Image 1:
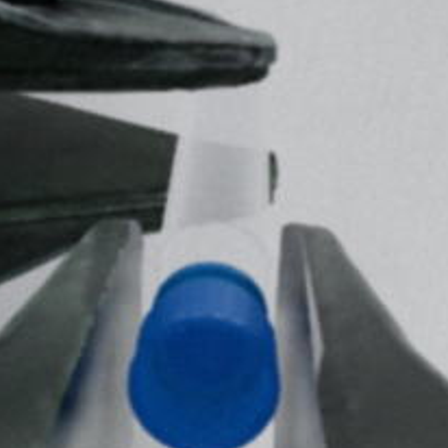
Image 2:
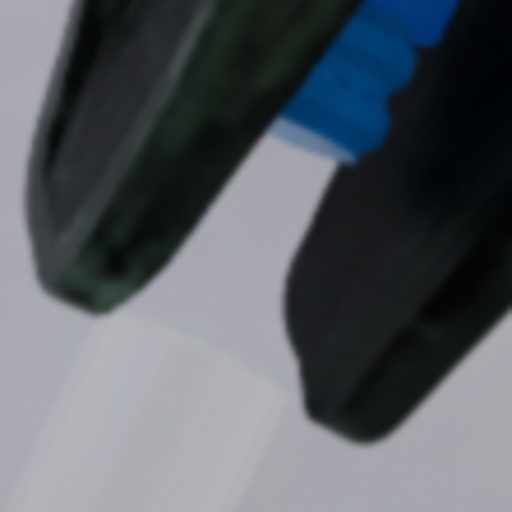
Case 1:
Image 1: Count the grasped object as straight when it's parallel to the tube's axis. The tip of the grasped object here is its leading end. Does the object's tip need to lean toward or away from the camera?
It needs to lean toward the camera.
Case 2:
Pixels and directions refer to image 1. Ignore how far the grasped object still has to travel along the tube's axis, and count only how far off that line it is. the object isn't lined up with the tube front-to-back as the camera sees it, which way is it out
forward, toward the camera
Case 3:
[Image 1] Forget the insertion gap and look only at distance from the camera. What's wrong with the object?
Too close to the camera.
